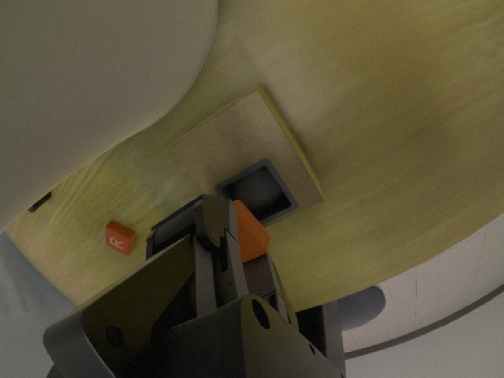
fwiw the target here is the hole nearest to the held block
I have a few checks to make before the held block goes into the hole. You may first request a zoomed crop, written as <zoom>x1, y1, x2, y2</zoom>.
<zoom>160, 120, 310, 270</zoom>
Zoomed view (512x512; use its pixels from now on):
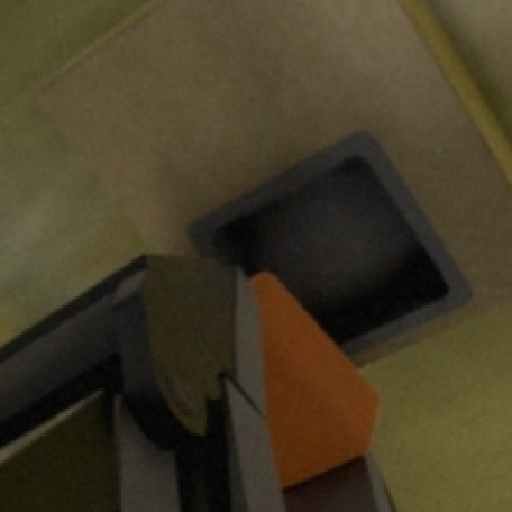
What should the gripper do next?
Swing the held block's rear end 6° right, pivoting on its leading end. Turn it 7° clockwise, as seen from its rear end. Shift the held block 8.2 mm right and 11.2 mm to the near side. Then slide it straight in.
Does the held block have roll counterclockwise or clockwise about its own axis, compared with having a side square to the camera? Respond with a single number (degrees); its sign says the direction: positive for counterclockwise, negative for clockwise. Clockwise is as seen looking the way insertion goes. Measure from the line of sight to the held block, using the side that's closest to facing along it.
-31
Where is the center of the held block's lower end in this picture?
x=261, y=370
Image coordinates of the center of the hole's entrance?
x=330, y=264
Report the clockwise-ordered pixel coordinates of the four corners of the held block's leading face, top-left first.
x=143, y=345, x=269, y=264, x=386, y=395, x=255, y=458
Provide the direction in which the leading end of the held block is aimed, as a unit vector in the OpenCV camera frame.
[0.20, -0.47, 0.86]
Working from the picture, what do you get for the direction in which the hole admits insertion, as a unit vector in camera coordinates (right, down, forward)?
[0.10, -0.50, 0.86]
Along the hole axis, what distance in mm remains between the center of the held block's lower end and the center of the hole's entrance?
20.2 mm
